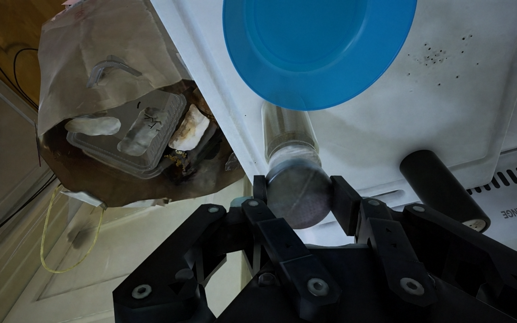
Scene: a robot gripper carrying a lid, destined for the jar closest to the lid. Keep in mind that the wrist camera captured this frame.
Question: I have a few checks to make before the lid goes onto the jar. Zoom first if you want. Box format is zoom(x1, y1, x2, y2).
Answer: zoom(230, 120, 350, 240)
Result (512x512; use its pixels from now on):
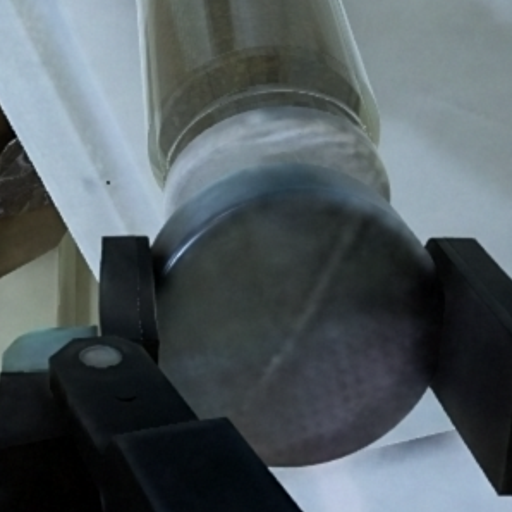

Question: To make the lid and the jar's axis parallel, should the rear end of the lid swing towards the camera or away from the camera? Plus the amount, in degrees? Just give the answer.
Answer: 21° away

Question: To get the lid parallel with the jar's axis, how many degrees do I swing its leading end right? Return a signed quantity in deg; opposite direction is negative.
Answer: 5

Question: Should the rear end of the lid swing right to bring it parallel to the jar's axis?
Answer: No
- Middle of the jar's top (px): (277, 216)
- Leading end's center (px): (279, 296)
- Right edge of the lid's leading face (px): (419, 265)
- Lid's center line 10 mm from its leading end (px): (291, 324)
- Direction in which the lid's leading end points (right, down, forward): [-0.03, -0.31, 0.95]
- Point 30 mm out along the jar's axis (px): (305, 352)
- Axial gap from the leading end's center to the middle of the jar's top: 18.0 mm
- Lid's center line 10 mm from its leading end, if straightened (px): (288, 345)
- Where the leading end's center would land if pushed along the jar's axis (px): (265, 218)
